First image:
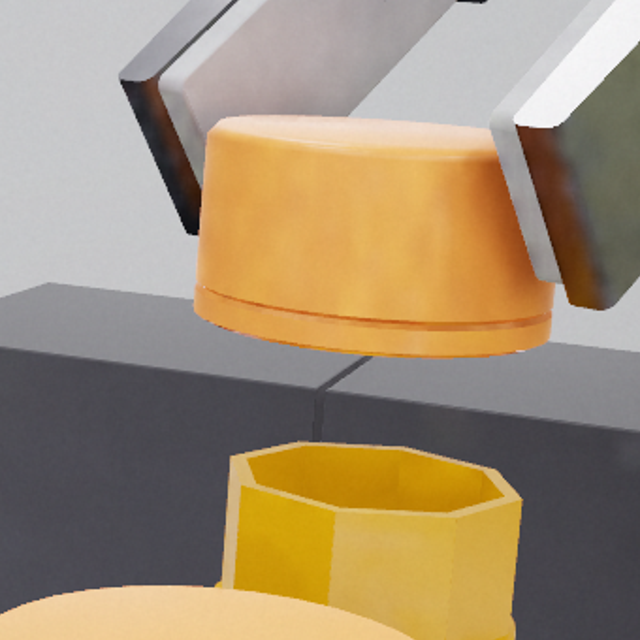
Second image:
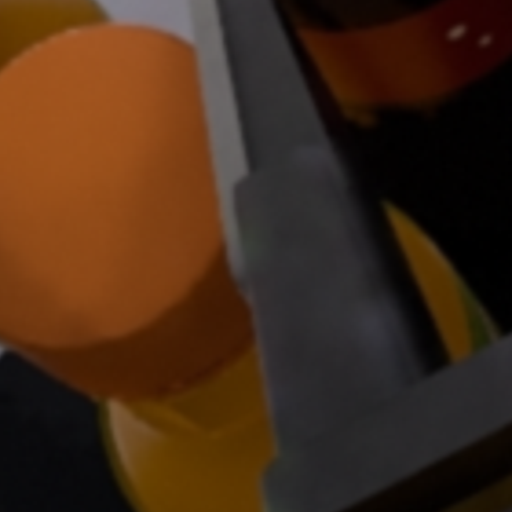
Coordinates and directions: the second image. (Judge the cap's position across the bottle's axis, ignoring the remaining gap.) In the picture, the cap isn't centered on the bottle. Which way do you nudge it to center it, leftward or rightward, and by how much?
Leftward, 3.1 mm

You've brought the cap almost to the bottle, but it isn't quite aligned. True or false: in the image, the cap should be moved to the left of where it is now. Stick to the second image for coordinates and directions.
True

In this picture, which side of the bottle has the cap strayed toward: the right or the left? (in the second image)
It has strayed toward the right.
